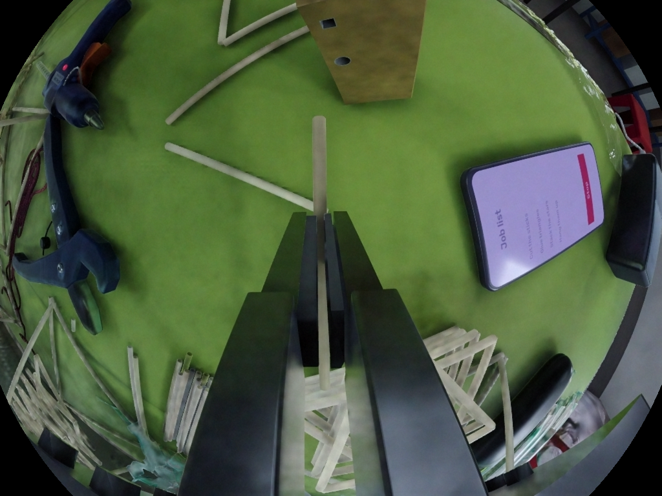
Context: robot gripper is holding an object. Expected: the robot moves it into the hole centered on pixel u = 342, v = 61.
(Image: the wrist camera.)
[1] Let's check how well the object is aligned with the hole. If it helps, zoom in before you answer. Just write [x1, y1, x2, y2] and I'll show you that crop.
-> [200, 20, 410, 230]
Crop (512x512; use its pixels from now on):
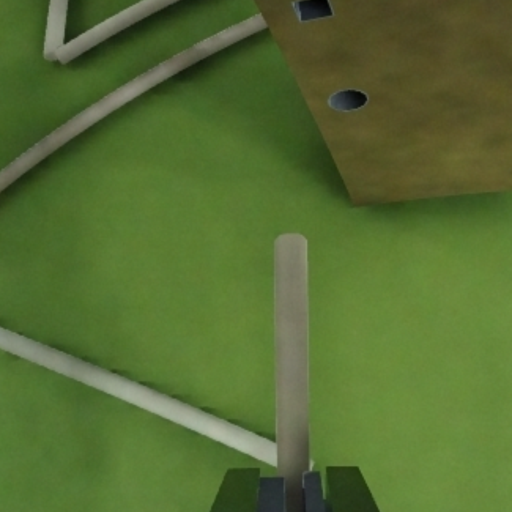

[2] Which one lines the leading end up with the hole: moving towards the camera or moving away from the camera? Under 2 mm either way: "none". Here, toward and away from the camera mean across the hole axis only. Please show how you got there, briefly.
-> Leading end at (290, 237), hole at (348, 100)
Gap along the axis ≈ 25.5 mm
Pushed straight in, it lands at (275, 85)
Its miss has a component of 22.3 px towards the camera
Scale that way ≈ 3.71 px/mm
Offset = 22.3 / 3.71 = 6.0 mm
Answer: away

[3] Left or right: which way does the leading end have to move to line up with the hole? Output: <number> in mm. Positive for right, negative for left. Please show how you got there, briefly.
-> Leading end at (290, 237), hole at (348, 100)
Gap along the axis ≈ 25.5 mm
Pushed straight in, it lands at (275, 85)
Its miss has a component of 70.2 px left
Scale that way ≈ 6.91 px/mm
Offset = 70.2 / 6.91 = 10.2 mm
Answer: 10.2

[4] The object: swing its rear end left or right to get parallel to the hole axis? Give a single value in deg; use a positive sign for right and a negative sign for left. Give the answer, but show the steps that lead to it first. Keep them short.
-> Leading end at (290, 237)
30 mm back along its center line: (293, 465)
If it were straight, that would be at (313, 464)
The difference has a component of 21.0 px left
At about 7.96 px/mm, that's 21.0 / 7.96 = 2.6 mm
Its rear end leans asin(2.6 / 30) = 5° that way, so its leading end points right
Answer: 5

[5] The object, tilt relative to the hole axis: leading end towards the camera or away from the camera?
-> towards

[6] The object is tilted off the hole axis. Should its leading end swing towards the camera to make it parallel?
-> no
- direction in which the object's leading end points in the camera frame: [-0.01, -0.98, -0.19]
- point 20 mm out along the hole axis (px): (364, 211)
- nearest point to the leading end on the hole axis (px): (368, 245)
